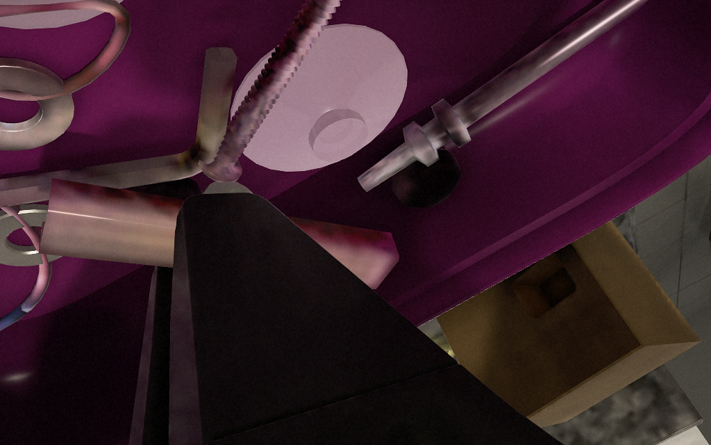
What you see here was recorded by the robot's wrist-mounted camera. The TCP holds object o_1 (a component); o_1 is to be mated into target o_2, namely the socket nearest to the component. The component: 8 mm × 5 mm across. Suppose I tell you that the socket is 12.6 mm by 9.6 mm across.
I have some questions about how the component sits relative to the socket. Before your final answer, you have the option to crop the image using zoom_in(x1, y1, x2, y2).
zoom_in(270, 75, 640, 445)
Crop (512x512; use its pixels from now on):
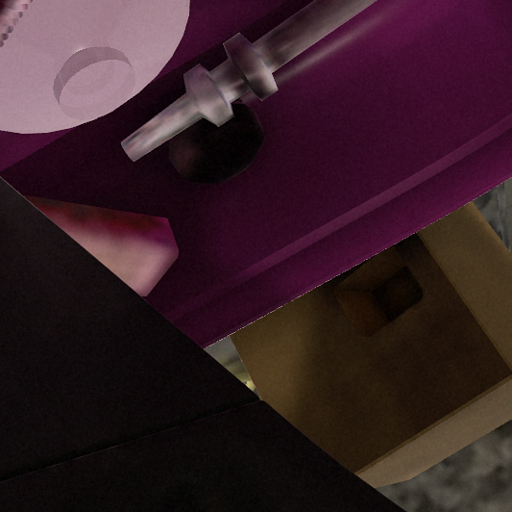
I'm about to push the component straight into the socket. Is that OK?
Not yet. Tilt the component's tail end 3° down in the image and 14° closer to the camera, pivoting on its leading end. Shift the component 2.2 mm down in the image and 2.4 mm farther from the camera. Then push it straight in.
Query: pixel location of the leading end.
(155, 259)
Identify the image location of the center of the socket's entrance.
(376, 292)
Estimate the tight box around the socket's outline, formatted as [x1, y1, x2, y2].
[331, 242, 426, 342]
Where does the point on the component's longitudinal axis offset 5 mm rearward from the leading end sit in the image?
(116, 253)
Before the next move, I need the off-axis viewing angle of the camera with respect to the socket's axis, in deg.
30
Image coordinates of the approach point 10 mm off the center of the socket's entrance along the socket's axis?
(340, 290)
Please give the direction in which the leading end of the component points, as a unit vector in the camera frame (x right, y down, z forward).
[0.86, 0.14, 0.49]
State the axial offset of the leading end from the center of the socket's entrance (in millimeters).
50.9
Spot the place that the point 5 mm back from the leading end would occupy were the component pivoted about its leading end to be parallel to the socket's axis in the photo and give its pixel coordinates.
(122, 256)
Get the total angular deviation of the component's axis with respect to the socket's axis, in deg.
14
